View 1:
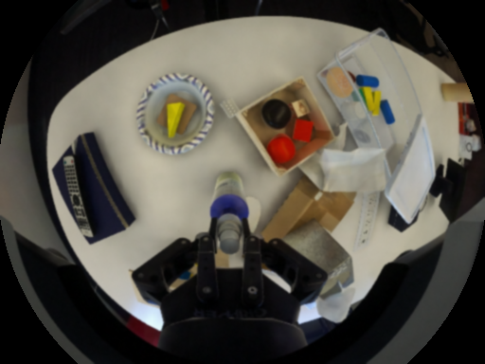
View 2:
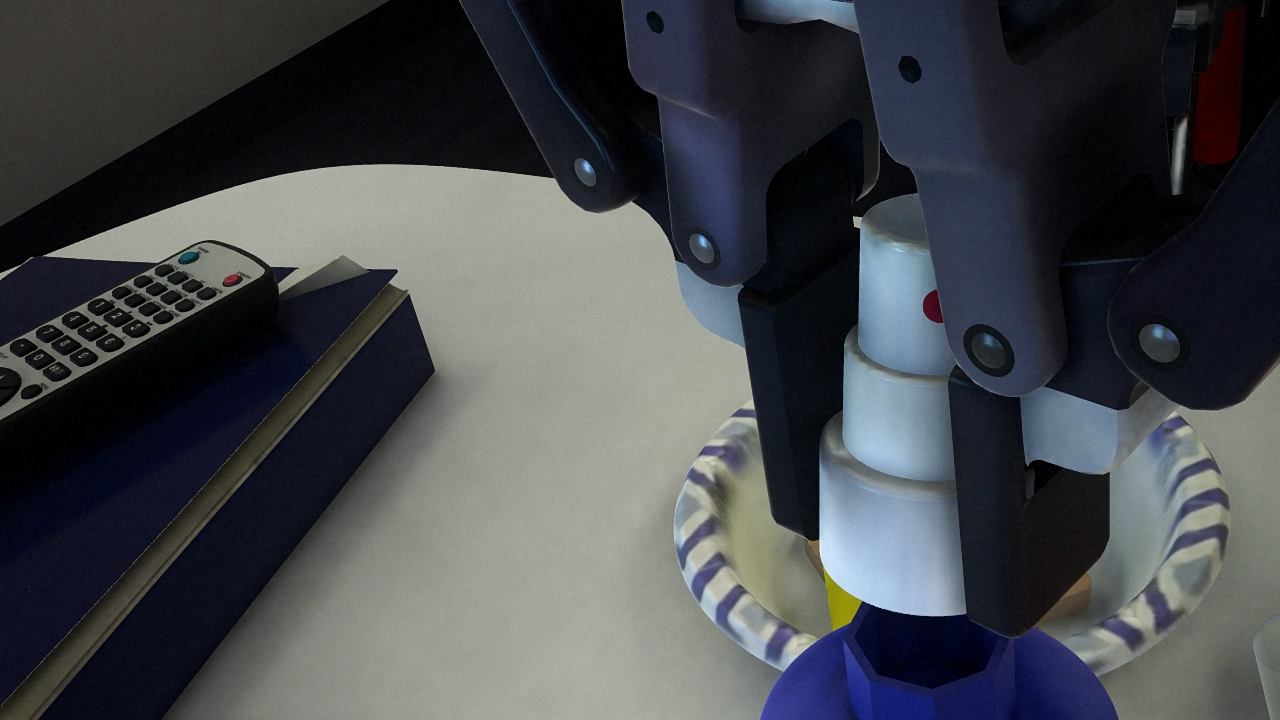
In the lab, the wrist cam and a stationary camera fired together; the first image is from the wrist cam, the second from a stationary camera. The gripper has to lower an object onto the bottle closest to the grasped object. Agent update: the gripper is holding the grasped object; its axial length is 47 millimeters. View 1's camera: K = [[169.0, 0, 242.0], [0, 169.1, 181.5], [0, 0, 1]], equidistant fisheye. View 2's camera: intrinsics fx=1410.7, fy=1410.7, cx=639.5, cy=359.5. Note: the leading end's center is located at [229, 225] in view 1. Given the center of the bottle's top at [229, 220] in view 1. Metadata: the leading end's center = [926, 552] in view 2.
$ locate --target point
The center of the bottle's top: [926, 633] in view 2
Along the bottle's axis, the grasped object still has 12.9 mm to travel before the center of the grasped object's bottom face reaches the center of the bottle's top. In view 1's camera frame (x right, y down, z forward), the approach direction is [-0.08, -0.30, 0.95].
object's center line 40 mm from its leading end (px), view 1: [229, 242]
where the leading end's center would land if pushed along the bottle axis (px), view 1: [229, 219]
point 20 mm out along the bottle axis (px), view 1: [229, 229]
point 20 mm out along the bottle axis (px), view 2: [916, 520]
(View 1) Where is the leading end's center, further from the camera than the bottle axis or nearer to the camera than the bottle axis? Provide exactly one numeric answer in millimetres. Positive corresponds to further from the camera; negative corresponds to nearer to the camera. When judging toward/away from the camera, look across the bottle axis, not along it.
-1.8
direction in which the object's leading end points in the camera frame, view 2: [0.07, 0.89, 0.46]
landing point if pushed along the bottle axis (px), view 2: [932, 623]
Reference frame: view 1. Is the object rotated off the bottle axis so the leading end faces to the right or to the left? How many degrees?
0°
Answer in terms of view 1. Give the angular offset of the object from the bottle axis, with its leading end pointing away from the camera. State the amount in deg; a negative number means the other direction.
9
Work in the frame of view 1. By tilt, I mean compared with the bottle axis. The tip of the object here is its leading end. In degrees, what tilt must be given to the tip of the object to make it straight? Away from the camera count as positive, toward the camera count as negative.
-9°
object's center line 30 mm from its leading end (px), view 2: [932, 346]
